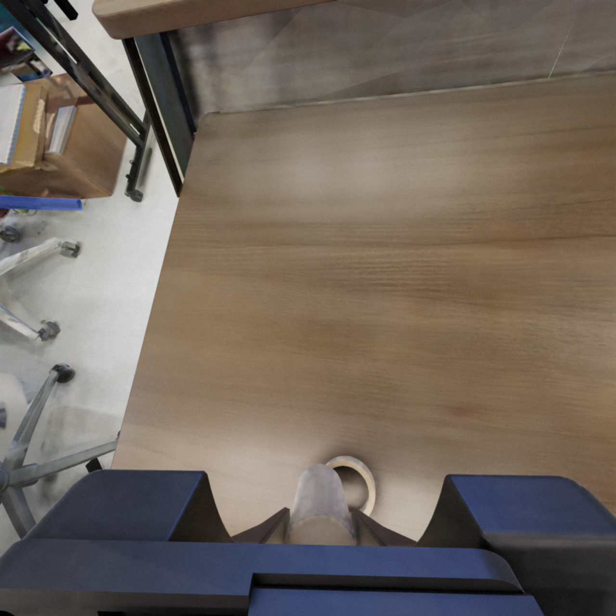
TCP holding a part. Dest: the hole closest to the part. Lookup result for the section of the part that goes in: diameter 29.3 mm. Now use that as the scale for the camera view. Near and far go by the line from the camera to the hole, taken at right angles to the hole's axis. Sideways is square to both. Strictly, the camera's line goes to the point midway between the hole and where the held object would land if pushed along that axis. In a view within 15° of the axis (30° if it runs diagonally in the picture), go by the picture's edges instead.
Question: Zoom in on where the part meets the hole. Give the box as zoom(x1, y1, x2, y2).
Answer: zoom(230, 380, 400, 550)
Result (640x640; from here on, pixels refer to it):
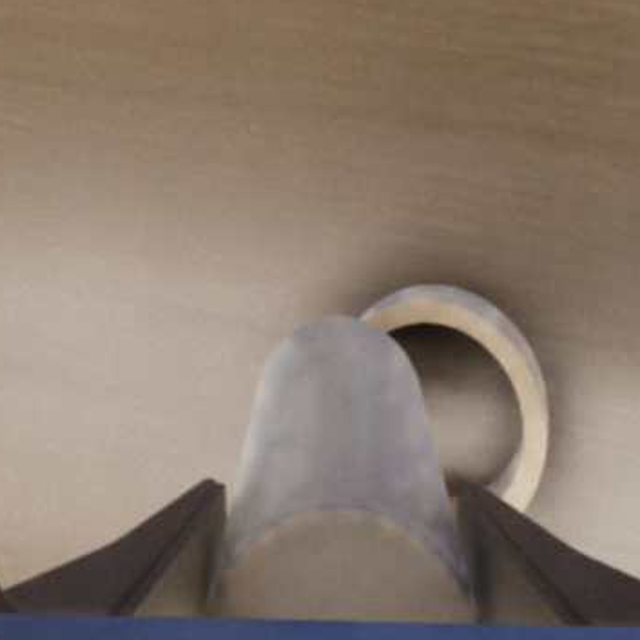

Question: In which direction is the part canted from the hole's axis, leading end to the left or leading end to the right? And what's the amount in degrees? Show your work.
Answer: Leading end at (339, 406)
50 mm back along its center line: (341, 521)
If it were straight, that would be at (274, 516)
The difference has a component of 64.3 px to the right
At about 7.93 px/mm, that's 64.3 / 7.93 = 8.1 mm
Its back end leans asin(8.1 / 50) = 9° that way, so its leading end points to the left
Answer: Left, 9°
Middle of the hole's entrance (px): (431, 423)
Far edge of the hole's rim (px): (391, 512)
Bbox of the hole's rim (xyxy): [342, 323, 524, 526]
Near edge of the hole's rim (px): (470, 335)
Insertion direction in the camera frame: [0.21, 0.27, 0.94]
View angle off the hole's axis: 17°
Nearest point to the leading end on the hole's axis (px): (425, 440)
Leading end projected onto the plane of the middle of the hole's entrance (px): (348, 391)
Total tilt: 10°
